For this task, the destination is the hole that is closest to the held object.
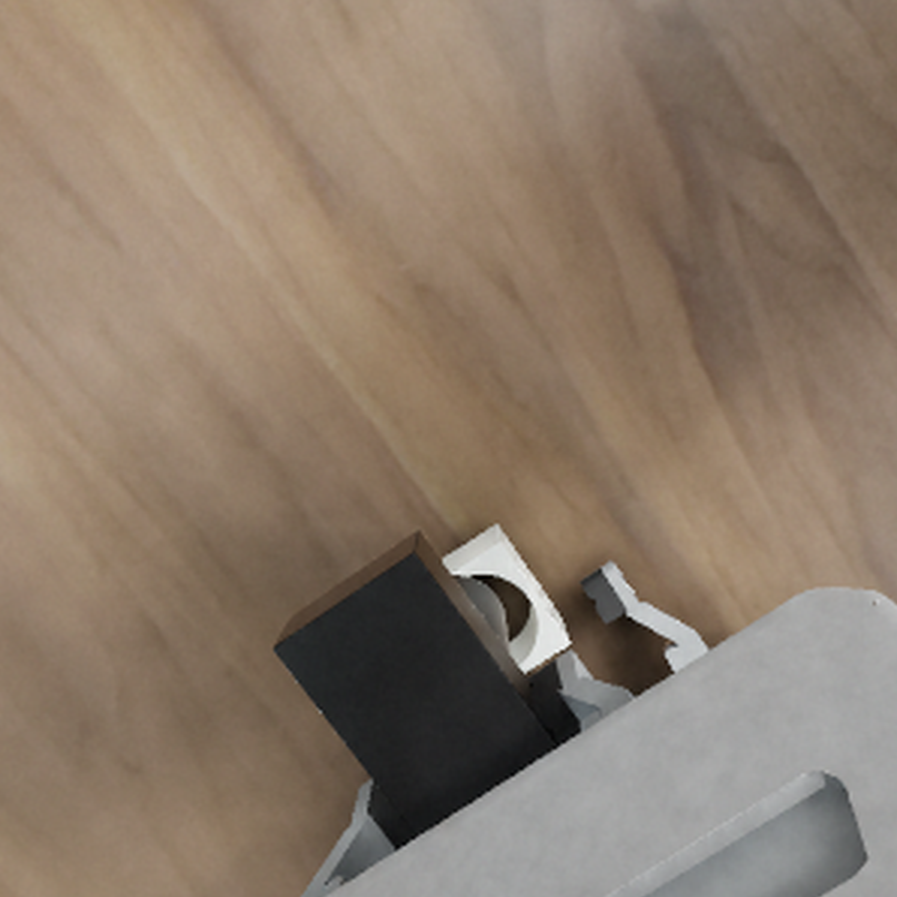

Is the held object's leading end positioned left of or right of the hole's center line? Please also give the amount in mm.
left, 9.6 mm
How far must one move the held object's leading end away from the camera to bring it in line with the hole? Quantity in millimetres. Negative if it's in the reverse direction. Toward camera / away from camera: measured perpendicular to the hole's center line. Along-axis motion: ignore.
4.5
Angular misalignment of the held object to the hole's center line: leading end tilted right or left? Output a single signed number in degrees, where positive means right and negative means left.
1
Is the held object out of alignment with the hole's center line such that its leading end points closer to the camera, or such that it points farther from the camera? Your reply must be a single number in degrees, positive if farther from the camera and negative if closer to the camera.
1
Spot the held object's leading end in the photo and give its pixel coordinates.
(455, 622)
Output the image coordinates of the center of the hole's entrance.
(482, 627)
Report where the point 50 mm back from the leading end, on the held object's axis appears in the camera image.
(454, 706)
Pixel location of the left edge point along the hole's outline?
(426, 630)
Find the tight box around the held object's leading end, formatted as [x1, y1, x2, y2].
[406, 574, 505, 668]
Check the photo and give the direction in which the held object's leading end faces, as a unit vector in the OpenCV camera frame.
[0.01, -0.11, 0.99]
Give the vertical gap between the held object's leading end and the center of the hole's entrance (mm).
3.3 mm
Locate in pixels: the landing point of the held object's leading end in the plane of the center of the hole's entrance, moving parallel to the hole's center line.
(455, 617)
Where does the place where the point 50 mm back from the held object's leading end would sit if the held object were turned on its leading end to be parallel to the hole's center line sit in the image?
(456, 708)
